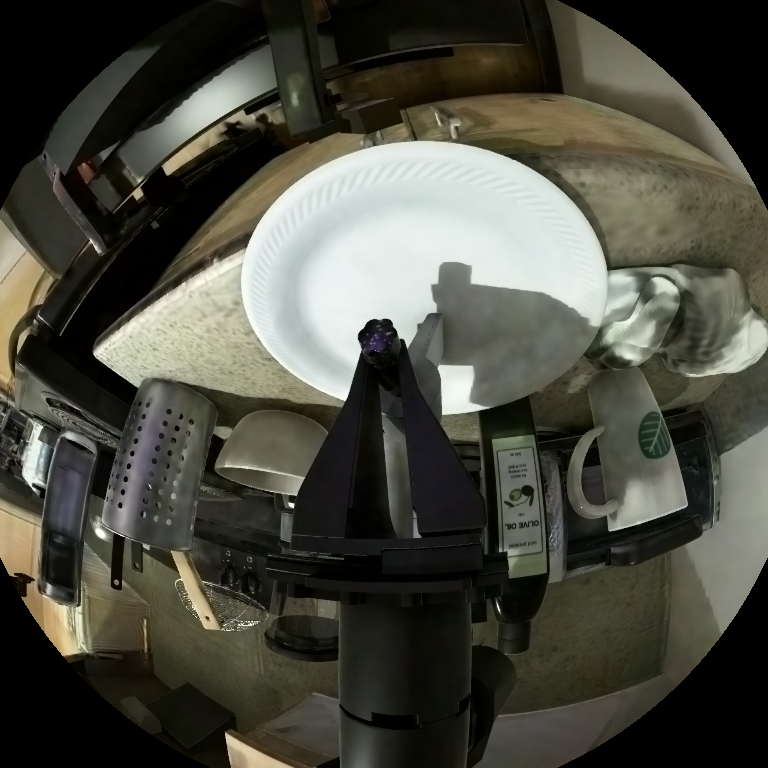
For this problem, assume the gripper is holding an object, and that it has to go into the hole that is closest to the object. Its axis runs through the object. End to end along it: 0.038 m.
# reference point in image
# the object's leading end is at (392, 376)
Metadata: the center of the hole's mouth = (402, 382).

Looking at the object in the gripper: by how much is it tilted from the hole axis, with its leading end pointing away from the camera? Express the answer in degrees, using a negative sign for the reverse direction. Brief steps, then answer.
If it were straight, the object would be seen about 34° from end-on
It's seen about 26° from end-on
Its back end leans 34 - 26 = 8° towards the camera, so its leading end points away from the camera
So: 8

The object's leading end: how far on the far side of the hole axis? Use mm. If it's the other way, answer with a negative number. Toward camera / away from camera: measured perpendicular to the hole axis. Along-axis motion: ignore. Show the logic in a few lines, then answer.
Leading end at (392, 376), hole at (402, 382)
Gap along the axis ≈ 11.1 mm
Pushed straight in, it lands at (395, 387)
Its miss has a component of 3.0 px towards the camera
Scale that way ≈ 1.64 px/mm
Offset = 3.0 / 1.64 = 1.8 mm
So: -1.8

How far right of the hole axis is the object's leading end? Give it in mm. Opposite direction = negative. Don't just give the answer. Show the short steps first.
Leading end at (392, 376), hole at (402, 382)
Gap along the axis ≈ 11.1 mm
Pushed straight in, it lands at (395, 387)
Its miss has a component of 8.1 px left
Scale that way ≈ 1.92 px/mm
Offset = 8.1 / 1.92 = 4.2 mm
So: -4.2

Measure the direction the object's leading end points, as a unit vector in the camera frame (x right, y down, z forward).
[0.18, 0.39, 0.90]

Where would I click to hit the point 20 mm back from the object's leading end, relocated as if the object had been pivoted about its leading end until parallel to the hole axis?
(384, 351)
